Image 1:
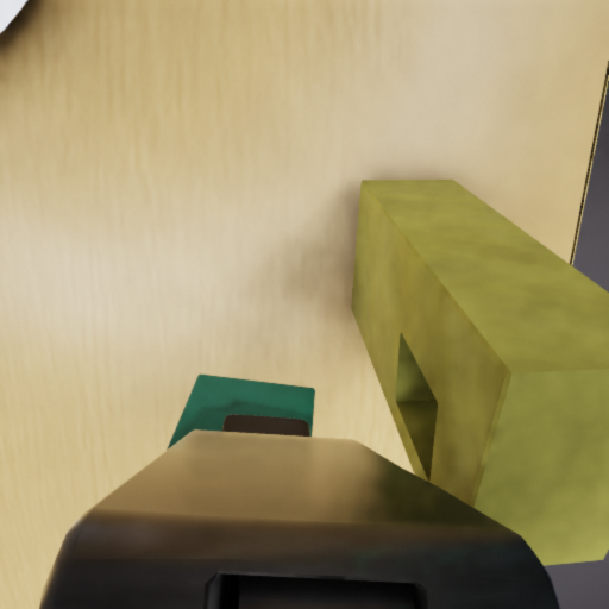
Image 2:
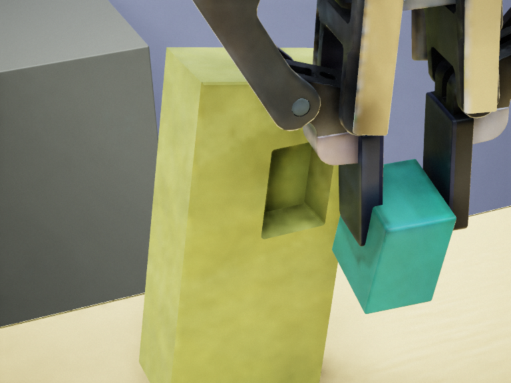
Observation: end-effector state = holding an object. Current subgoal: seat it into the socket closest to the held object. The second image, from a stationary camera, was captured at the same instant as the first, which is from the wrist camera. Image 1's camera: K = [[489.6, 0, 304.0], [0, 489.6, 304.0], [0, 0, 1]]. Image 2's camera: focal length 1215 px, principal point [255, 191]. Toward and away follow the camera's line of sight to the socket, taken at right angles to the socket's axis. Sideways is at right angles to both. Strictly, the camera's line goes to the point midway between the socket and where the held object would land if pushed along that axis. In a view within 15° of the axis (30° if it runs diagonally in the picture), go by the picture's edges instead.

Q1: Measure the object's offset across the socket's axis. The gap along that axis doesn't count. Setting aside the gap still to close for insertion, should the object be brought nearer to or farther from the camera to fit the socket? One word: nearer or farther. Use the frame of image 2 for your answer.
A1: nearer

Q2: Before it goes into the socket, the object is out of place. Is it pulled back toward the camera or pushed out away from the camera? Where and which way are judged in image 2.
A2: Pushed out

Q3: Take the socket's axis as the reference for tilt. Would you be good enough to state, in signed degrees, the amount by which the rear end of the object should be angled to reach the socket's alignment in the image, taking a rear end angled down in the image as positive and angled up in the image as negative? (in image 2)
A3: -10°

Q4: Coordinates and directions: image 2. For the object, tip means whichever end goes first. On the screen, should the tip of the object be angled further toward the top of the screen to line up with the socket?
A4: No

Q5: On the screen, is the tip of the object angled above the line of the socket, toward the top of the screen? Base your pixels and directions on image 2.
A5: Yes

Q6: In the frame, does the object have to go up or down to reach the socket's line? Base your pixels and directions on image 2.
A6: It has to go down in the frame.

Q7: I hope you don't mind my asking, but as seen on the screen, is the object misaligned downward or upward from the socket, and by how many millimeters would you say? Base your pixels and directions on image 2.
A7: Upward, 13.0 mm

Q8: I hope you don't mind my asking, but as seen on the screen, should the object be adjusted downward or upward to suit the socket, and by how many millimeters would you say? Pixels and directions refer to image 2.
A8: Downward, 13.0 mm
